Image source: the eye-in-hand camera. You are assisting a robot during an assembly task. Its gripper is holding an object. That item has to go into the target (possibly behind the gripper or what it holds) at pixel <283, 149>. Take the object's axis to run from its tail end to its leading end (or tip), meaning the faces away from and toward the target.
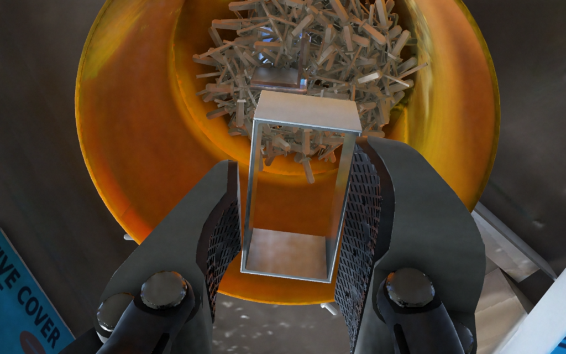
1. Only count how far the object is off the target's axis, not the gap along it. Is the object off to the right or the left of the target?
It's off to the right.
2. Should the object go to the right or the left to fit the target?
It should go to the left.
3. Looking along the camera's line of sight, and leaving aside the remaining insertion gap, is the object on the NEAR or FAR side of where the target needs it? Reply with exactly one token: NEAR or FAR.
FAR
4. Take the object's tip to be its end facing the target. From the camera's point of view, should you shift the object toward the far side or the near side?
The near side
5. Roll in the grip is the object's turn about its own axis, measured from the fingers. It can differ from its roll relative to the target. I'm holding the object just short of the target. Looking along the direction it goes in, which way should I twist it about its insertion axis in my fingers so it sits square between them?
Counterclockwise
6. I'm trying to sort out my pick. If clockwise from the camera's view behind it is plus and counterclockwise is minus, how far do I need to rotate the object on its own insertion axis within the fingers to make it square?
-5.1°
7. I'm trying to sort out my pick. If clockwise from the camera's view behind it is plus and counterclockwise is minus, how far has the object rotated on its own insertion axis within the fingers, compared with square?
5.1°
